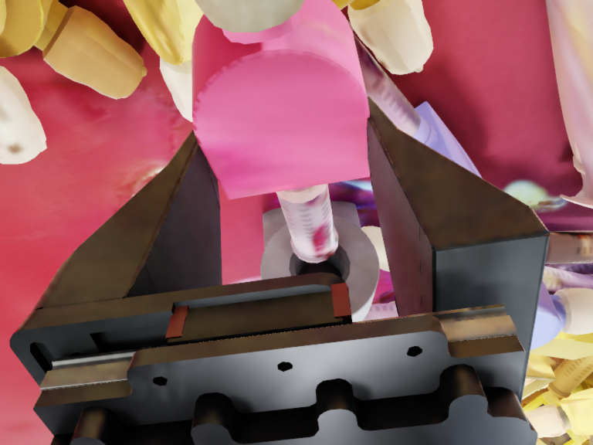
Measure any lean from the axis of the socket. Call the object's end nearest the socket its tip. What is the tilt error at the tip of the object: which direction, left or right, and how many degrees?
Right, 5°
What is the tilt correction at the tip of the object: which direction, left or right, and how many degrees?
Left, 5°
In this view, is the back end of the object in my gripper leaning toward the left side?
Yes
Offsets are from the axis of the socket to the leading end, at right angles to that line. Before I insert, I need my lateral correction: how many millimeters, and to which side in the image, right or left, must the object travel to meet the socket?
2.1 mm, right
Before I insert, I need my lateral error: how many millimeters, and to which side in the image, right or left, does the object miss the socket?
2.1 mm, left
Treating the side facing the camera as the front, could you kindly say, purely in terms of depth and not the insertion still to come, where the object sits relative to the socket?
Behind it
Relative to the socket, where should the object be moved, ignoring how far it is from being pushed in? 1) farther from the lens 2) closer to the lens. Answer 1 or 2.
2
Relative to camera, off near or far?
Far
